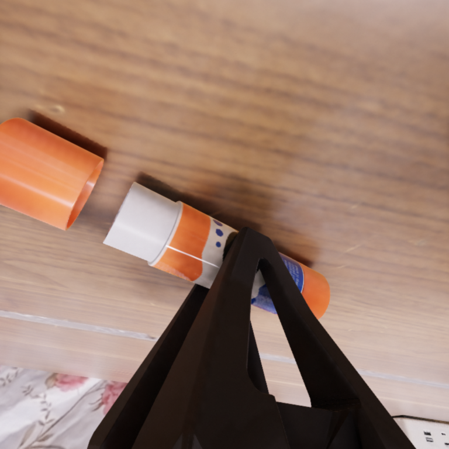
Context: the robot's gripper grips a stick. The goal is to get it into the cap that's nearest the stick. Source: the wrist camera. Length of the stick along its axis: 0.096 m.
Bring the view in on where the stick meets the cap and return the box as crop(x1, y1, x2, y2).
crop(0, 60, 270, 330)
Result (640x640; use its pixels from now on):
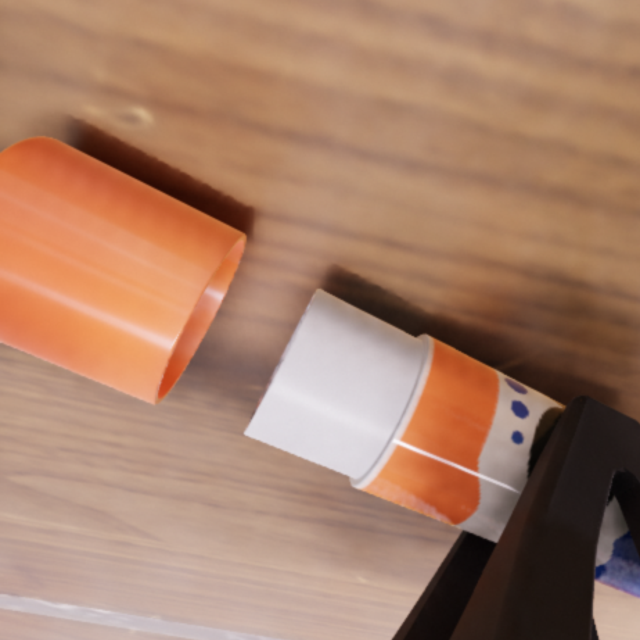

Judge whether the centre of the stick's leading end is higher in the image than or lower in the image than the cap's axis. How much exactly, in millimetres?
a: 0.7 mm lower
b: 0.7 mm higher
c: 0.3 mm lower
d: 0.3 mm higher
a
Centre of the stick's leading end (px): [281, 359]
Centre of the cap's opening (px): [202, 318]
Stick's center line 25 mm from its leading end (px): [428, 426]
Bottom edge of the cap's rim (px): [160, 399]
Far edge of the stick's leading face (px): [279, 358]
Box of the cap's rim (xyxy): [158, 240, 243, 398]
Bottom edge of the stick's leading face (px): [243, 433]
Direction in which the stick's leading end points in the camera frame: [-0.82, -0.42, -0.38]
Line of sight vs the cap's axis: 84°
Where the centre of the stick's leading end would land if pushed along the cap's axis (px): [200, 323]
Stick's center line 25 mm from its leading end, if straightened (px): [428, 426]
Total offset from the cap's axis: 0.8 mm
